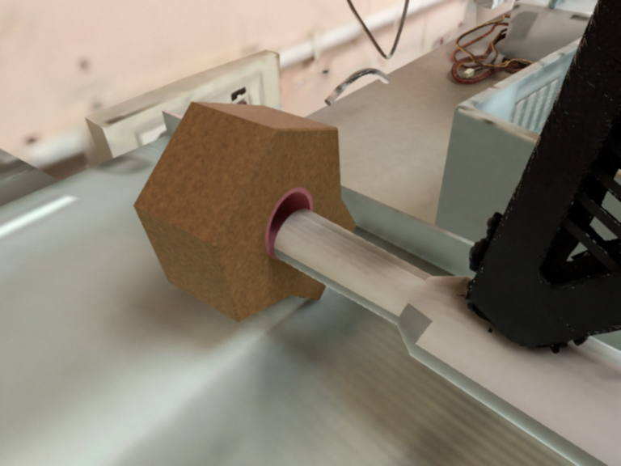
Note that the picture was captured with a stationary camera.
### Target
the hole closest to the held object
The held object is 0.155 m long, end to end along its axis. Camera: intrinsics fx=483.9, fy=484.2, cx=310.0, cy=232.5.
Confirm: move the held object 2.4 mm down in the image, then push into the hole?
Not yet. That move goes the wrong way. Tilt the held object's rear end 5 deg up in the image, pivoting on its leading end. Move the held object 2.4 mm up in the image. Then push it straight in.
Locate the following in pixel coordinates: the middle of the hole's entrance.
(290, 223)
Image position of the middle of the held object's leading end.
(293, 233)
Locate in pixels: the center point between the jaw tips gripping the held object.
(497, 313)
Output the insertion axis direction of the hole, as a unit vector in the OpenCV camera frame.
[-0.82, -0.35, 0.45]
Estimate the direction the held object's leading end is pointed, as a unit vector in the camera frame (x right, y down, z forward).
[-0.77, -0.43, 0.46]
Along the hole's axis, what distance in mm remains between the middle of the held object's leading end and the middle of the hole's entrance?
2.5 mm
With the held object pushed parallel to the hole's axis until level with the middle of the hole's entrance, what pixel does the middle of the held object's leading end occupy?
(286, 230)
